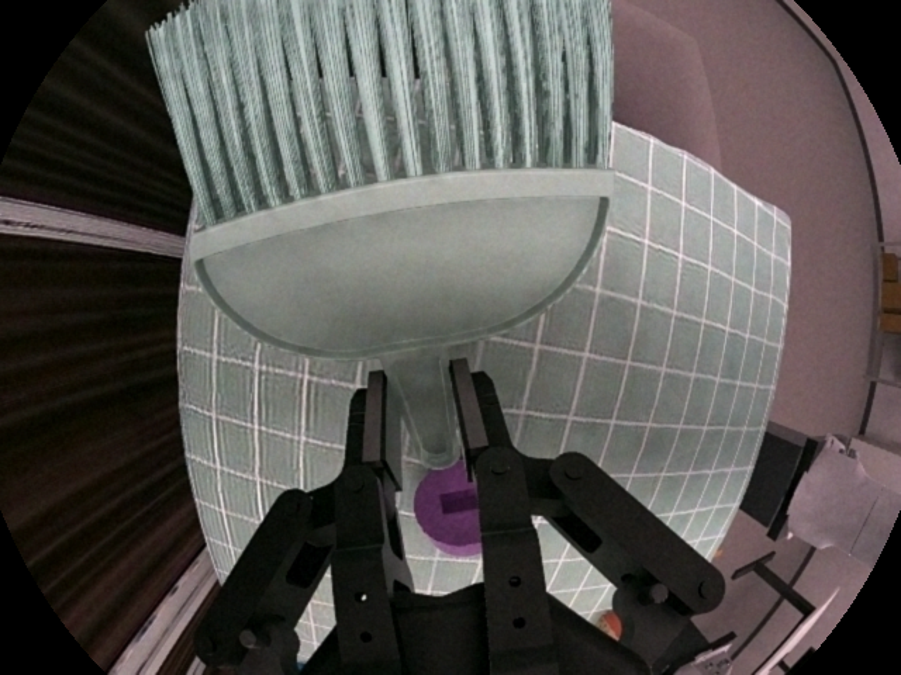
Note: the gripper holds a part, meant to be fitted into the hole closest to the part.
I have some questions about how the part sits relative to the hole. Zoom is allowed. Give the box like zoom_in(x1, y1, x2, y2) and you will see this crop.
zoom_in(360, 390, 570, 600)
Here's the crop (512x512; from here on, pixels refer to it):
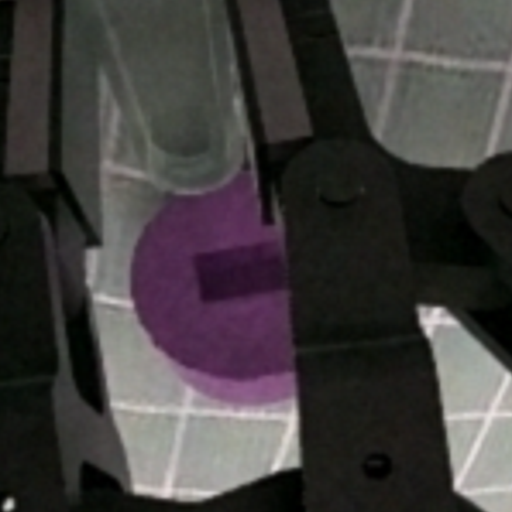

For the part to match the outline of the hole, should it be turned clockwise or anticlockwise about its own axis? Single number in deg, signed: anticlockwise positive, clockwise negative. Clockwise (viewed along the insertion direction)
1

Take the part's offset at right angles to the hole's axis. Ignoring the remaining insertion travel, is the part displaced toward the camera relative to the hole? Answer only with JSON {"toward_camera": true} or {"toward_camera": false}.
{"toward_camera": false}

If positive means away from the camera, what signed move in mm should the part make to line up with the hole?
-9 mm

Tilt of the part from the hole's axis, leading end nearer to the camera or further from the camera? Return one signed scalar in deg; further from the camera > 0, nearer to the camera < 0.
0
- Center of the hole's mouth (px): (245, 270)
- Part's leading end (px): (197, 178)
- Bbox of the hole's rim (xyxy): [190, 236, 302, 304]
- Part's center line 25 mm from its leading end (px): (180, 114)
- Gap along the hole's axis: 35 mm
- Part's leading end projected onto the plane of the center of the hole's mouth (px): (215, 242)
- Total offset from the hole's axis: 11 mm
